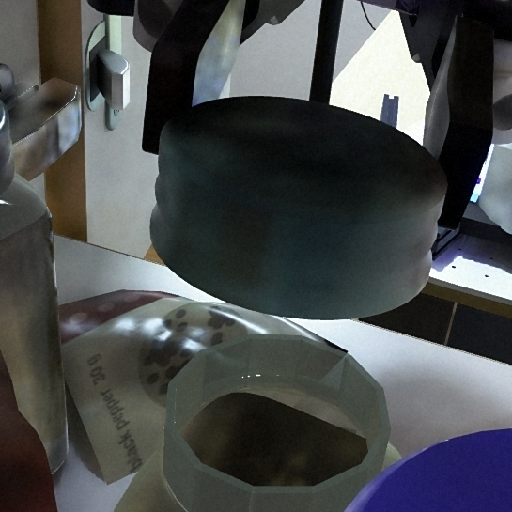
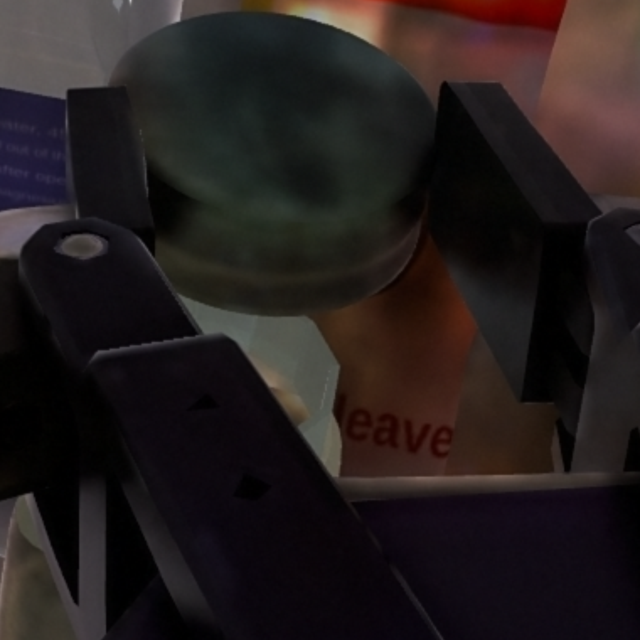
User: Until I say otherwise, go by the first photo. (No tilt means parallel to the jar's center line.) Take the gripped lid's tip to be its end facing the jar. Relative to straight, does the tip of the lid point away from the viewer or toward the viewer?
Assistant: toward

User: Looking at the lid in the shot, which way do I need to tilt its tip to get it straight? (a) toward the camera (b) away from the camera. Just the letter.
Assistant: b

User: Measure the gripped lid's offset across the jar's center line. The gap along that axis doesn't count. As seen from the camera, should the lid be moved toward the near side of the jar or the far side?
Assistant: near

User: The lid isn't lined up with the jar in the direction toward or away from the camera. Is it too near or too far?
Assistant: Too far

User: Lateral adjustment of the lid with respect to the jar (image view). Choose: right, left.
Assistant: Right

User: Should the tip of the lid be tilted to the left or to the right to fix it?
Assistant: The tip should be tilted to the right.

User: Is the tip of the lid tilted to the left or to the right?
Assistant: The tip is tilted to the left.
